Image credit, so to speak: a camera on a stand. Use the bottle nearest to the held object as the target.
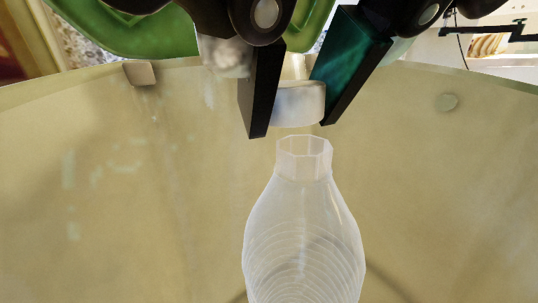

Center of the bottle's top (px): (303,144)
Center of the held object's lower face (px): (289,117)
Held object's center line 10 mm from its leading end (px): (288,93)
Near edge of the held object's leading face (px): (287,128)
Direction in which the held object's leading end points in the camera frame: [0.05, 0.90, 0.43]
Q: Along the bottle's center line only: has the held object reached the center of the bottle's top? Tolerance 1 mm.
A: No
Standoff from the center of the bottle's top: 8 mm
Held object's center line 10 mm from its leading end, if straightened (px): (289,93)
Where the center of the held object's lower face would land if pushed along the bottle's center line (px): (288,136)
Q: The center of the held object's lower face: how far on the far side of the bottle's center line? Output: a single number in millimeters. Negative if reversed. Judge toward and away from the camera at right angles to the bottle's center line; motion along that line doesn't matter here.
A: 8
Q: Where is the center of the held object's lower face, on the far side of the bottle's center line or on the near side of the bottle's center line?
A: Far side
